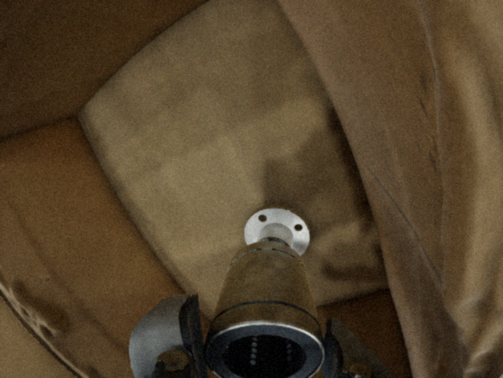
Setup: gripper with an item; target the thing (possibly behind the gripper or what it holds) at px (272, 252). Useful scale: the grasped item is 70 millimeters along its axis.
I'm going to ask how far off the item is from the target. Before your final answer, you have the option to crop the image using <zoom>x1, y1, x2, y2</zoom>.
<zoom>130, 148, 360, 378</zoom>
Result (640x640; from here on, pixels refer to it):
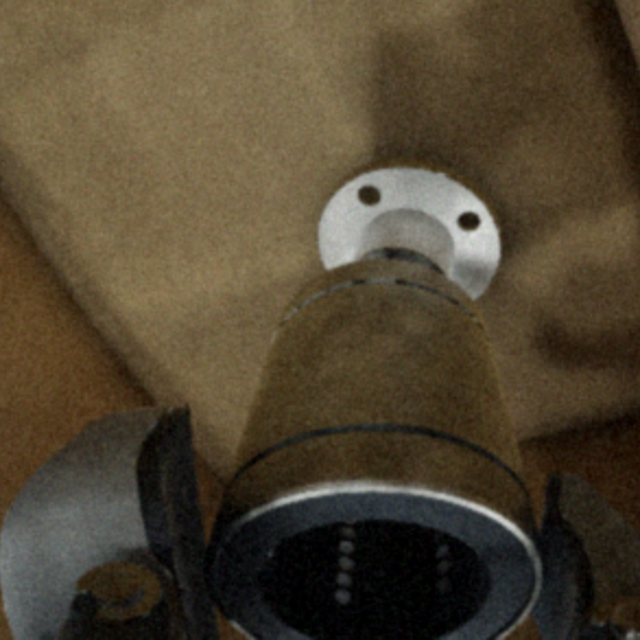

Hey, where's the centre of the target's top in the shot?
x=397, y=291

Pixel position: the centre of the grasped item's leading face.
x=380, y=355

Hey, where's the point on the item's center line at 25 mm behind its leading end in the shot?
x=379, y=420

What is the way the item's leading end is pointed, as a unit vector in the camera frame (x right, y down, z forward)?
[0.07, -0.21, 0.98]

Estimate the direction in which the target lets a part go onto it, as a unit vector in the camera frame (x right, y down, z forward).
[0.22, -0.38, 0.90]

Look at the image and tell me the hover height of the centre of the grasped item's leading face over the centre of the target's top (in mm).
27.1

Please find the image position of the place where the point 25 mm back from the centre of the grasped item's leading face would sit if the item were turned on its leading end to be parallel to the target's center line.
x=359, y=434

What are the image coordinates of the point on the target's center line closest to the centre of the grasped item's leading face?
x=380, y=359

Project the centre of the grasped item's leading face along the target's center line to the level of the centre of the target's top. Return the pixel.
x=397, y=286

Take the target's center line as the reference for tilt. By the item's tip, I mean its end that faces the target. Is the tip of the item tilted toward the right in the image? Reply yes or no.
no

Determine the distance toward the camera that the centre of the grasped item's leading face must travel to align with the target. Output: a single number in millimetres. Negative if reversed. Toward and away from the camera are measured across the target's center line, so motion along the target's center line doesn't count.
-1.6

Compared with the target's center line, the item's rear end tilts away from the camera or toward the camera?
toward
